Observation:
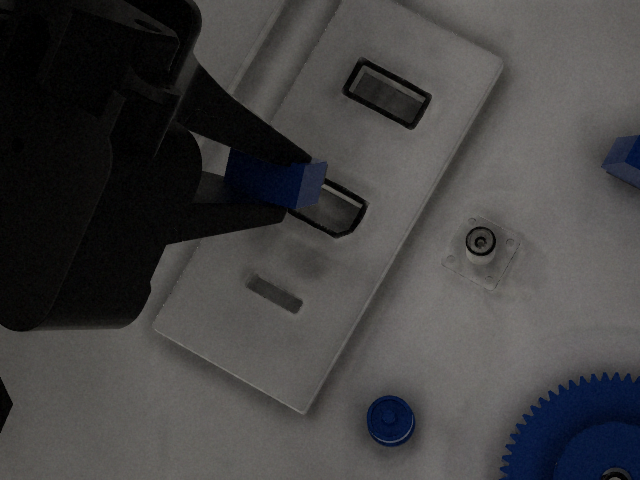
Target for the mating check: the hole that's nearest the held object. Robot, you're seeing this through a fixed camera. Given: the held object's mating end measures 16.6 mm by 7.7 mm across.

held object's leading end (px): [297, 170]
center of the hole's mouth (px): [323, 204]
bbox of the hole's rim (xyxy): [288, 172, 361, 232]
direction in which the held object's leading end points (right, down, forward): [0.32, -0.10, 0.94]

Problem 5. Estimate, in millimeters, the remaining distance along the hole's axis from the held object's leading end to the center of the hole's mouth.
Unclear when looking along the axis: about 0 to 51 mm. A side view would settle it.
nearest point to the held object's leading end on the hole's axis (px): [316, 183]
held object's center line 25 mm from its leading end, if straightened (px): [288, 148]
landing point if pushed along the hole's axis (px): [304, 190]

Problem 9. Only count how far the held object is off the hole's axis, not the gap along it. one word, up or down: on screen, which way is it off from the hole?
up

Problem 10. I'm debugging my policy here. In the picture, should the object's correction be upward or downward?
Downward

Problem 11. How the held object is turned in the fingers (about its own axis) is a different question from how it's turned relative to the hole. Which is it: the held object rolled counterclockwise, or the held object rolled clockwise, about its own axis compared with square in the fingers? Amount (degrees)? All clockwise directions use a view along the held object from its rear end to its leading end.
counterclockwise, 13 degrees

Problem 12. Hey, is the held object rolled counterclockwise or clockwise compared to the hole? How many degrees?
counterclockwise, 13 degrees

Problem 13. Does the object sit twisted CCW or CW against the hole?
It sits twisted 13° CCW.

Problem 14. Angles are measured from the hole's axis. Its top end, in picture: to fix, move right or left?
right

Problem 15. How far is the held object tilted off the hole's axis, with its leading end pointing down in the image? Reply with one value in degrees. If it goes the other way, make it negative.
-16

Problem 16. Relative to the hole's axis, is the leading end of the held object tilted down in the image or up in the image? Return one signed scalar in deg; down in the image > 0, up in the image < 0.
-16
